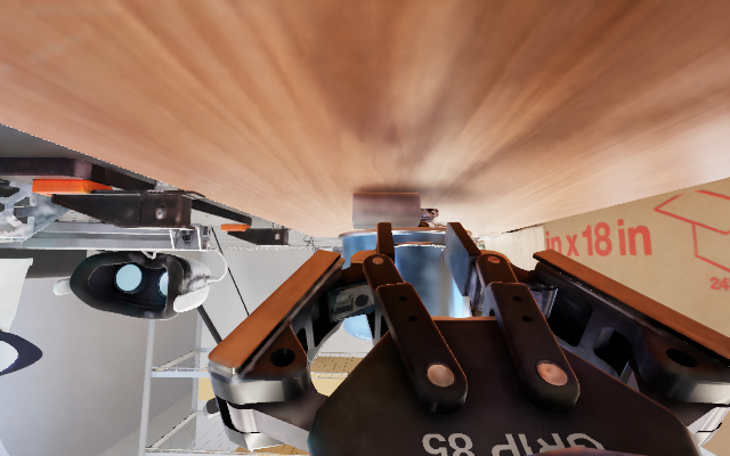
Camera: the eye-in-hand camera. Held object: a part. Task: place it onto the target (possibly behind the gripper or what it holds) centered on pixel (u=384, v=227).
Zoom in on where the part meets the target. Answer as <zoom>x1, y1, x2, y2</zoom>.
<zoom>290, 160, 490, 360</zoom>
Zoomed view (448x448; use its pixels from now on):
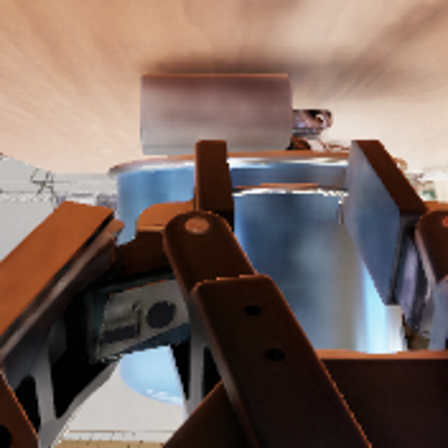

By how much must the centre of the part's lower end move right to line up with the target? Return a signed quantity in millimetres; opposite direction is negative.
-14

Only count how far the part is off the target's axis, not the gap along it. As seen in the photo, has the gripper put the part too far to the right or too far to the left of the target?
It has put it too far to the right.

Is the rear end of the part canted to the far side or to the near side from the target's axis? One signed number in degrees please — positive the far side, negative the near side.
0

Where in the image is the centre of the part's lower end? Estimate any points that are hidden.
[253, 167]

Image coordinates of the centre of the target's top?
[211, 152]

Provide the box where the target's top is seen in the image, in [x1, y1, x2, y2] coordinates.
[139, 146, 291, 156]

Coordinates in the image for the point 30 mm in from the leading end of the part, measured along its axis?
[255, 259]

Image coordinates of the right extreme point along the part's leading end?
[405, 164]

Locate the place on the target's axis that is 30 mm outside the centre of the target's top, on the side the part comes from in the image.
[212, 243]

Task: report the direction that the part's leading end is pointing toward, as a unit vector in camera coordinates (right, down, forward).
[-0.01, -0.99, 0.12]

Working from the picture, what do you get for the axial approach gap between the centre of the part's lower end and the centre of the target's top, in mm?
5 mm

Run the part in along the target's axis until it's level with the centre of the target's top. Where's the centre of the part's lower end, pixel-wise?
[253, 152]

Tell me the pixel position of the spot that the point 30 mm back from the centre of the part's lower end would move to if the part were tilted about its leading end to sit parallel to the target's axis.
[254, 259]

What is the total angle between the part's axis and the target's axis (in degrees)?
1 deg
